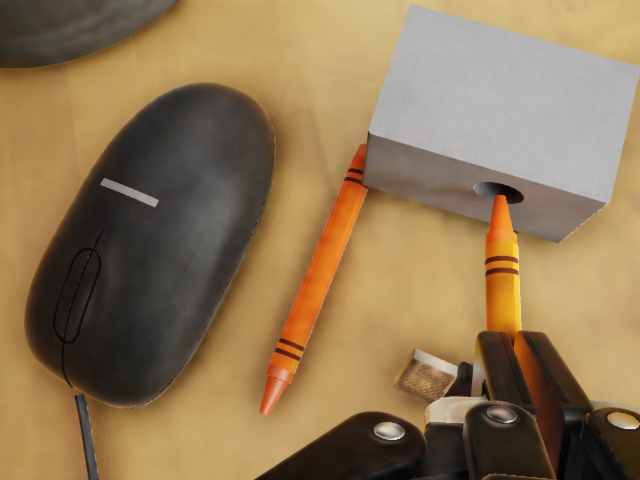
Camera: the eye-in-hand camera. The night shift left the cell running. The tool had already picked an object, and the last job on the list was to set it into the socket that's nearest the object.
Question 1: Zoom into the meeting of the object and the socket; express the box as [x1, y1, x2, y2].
[400, 140, 570, 310]
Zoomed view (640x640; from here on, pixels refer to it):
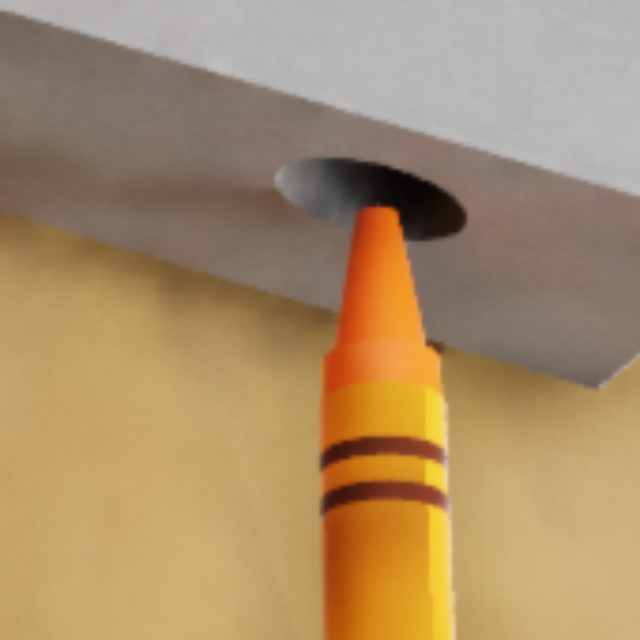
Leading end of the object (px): (375, 210)
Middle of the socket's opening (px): (370, 200)
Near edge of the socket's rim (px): (380, 164)
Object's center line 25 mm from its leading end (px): (386, 565)
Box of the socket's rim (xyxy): [275, 157, 467, 240]
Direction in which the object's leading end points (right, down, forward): [0.07, -0.93, 0.37]
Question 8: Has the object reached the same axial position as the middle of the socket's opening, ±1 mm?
Yes
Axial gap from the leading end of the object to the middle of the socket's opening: 0 mm
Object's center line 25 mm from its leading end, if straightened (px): (281, 558)
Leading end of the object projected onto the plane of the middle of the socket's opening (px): (375, 209)
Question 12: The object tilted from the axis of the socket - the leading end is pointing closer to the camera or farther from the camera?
Farther
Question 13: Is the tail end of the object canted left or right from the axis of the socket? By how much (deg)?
Right, 15°
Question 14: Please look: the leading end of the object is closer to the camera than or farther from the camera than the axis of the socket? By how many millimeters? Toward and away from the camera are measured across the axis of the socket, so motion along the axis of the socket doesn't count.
Farther, 1 mm
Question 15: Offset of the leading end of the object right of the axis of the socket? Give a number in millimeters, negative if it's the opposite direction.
+1
